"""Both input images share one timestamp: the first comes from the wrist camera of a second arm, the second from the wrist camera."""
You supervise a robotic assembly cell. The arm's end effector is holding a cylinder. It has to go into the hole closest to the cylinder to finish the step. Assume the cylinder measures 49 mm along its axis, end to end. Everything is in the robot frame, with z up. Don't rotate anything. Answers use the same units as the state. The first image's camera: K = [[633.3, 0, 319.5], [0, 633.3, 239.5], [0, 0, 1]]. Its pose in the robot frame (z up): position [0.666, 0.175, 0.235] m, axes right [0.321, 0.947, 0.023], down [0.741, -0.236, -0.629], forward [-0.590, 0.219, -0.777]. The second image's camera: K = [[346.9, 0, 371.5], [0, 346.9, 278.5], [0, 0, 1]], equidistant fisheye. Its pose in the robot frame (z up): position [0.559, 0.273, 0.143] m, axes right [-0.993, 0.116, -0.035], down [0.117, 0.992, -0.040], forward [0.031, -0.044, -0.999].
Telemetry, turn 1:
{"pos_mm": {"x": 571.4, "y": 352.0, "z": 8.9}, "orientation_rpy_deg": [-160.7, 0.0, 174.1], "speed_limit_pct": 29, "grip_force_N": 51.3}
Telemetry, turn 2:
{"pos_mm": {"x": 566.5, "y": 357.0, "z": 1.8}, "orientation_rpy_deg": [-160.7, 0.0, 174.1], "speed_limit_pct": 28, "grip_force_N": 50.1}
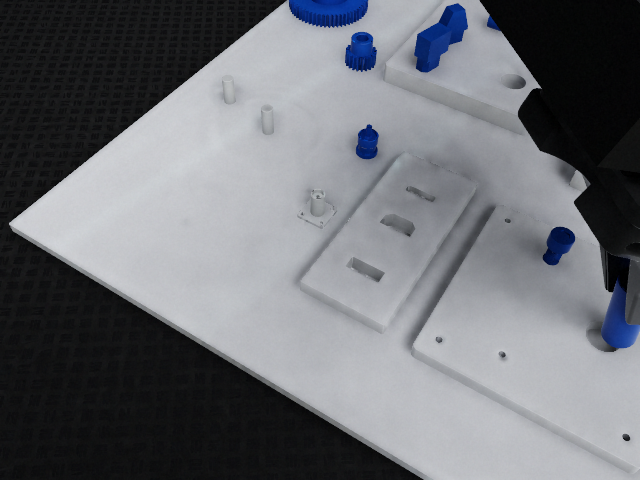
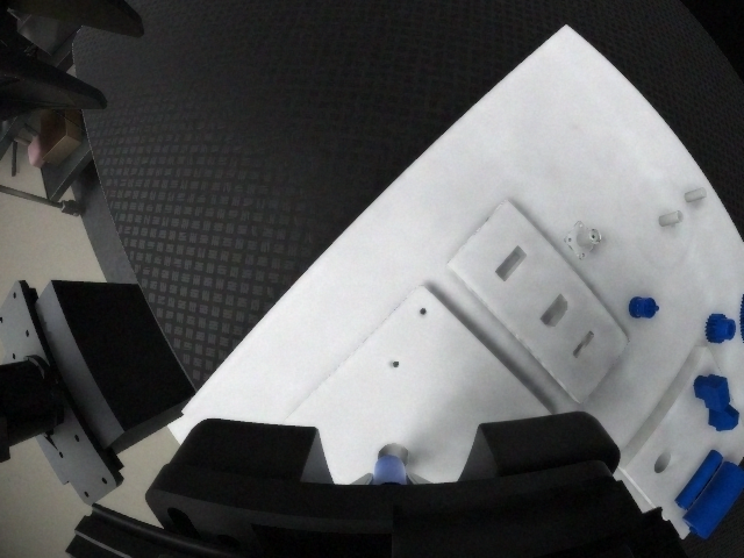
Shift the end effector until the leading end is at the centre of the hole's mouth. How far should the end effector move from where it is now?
{"x": -2.8, "y": -4.4, "z": -4.6}

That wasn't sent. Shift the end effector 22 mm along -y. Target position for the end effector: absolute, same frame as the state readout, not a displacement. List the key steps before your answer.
Now at {"x": 566.5, "y": 357.0, "z": 1.8}
Move by {"x": 0.0, "y": -22.0, "z": 0.0}
x: 566.5 + 0.0 = 566.5
y: 357.0 - 22.0 = 335.0
z: 1.8 + 0.0 = 1.8
Answer: {"x": 566.5, "y": 335.0, "z": 1.8}
